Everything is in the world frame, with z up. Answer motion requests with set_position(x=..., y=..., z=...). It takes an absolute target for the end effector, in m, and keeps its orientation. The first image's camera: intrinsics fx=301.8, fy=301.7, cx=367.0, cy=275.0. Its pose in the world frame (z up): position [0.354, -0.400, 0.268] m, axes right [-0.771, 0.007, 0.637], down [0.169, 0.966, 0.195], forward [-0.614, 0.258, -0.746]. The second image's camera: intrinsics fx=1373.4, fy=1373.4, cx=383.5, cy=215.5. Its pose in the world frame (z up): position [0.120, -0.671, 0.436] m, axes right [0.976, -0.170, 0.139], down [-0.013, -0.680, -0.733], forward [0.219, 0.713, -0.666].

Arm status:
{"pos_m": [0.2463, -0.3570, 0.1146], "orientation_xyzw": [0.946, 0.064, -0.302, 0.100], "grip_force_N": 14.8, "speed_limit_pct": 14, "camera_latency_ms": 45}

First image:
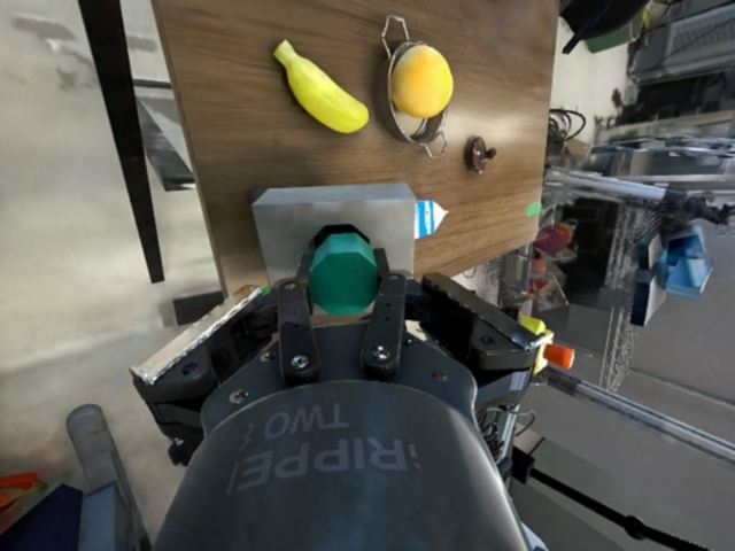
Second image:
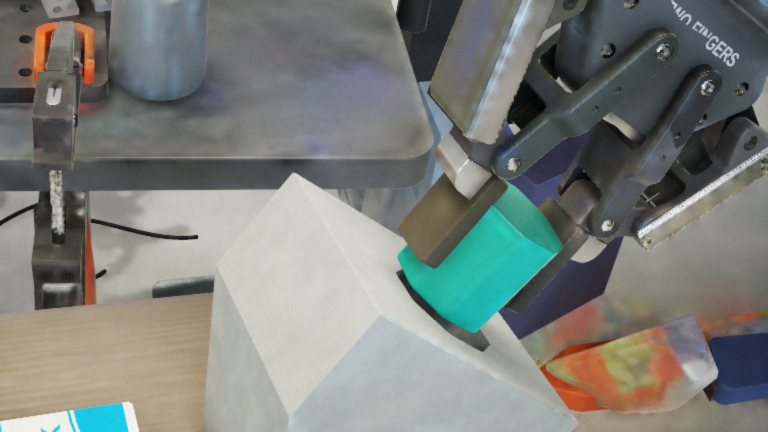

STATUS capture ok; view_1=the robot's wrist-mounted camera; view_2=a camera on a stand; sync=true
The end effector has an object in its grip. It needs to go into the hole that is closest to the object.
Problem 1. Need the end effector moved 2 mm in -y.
set_position(x=0.2463, y=-0.3590, z=0.1146)

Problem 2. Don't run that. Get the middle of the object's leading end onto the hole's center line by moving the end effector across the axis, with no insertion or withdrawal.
set_position(x=0.2494, y=-0.3609, z=0.1135)

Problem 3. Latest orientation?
[0.946, 0.064, -0.302, 0.100]
